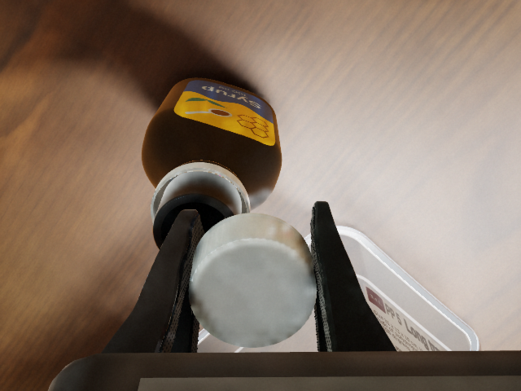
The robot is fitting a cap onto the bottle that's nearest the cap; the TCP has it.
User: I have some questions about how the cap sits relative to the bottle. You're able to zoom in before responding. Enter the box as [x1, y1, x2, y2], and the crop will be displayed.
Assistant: [60, 80, 360, 380]
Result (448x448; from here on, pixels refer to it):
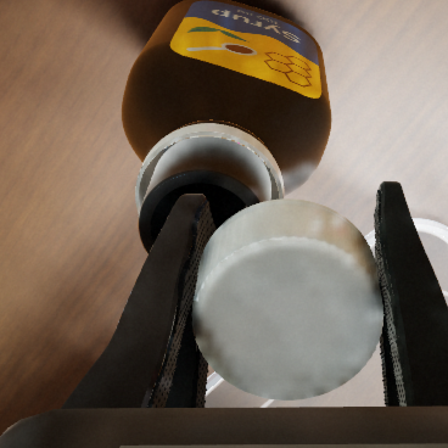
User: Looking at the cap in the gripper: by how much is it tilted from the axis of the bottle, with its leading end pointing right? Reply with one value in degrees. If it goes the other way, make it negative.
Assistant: 0
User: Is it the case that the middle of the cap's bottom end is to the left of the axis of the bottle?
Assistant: no
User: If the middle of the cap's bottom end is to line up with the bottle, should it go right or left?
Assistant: left
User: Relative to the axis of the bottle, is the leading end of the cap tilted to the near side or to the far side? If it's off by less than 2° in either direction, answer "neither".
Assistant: far side
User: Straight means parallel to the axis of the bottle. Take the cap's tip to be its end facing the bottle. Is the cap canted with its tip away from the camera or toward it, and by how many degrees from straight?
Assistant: Tip away from the camera, 4°
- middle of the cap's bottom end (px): (287, 280)
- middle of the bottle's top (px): (203, 230)
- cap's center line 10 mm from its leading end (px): (287, 311)
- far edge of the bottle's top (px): (197, 285)
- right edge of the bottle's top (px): (268, 237)
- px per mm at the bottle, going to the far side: 4.6
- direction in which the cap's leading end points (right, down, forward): [-0.02, -0.36, 0.93]
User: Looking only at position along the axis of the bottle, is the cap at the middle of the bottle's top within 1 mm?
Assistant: no
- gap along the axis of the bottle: 17 mm
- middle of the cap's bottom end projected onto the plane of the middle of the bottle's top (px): (288, 232)
